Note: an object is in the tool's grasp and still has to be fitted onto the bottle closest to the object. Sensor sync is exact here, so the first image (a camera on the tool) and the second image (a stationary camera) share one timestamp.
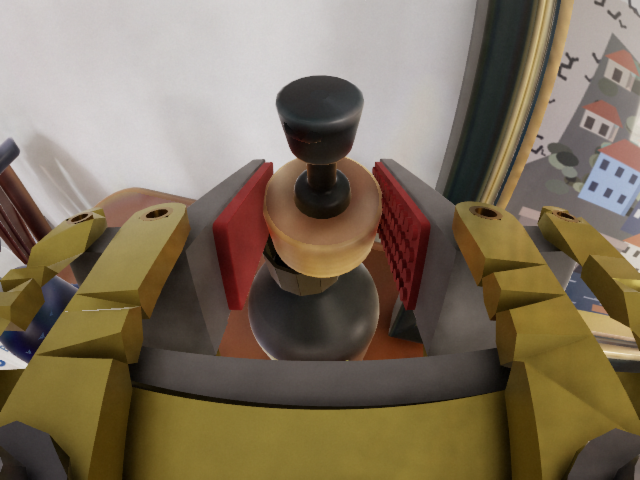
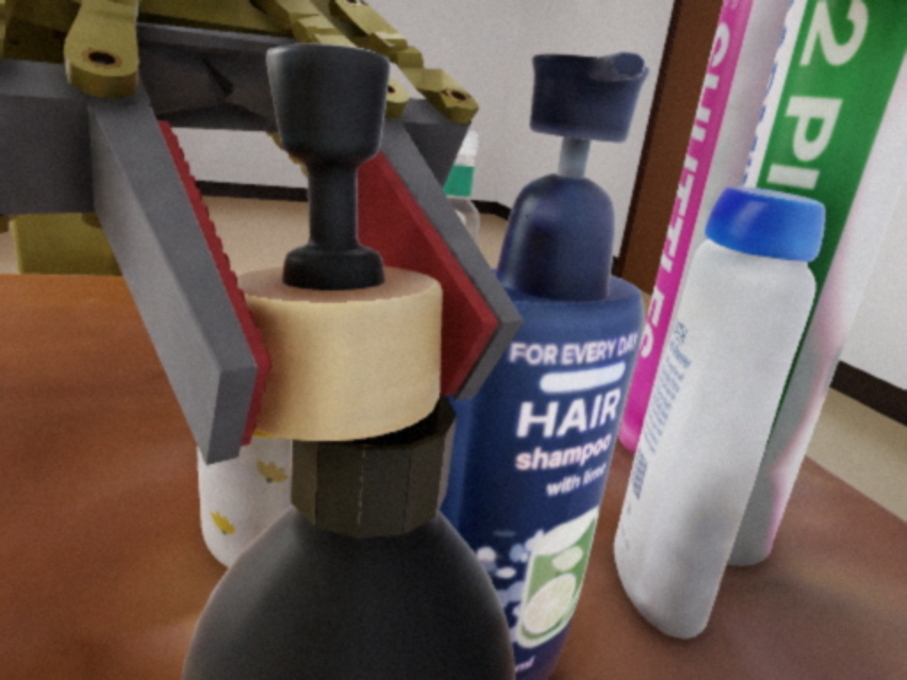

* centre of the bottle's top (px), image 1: [301, 237]
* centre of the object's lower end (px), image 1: [323, 231]
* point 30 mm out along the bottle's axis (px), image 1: [292, 178]
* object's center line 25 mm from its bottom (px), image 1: [322, 188]
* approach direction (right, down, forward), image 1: [0.04, 0.57, 0.82]
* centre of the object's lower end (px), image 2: [337, 399]
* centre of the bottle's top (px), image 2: [375, 406]
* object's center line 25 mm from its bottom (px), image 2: [334, 263]
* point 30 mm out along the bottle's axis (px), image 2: [386, 255]
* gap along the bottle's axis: 3.4 mm
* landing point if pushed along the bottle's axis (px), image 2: [336, 415]
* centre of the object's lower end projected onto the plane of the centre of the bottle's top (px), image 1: [323, 236]
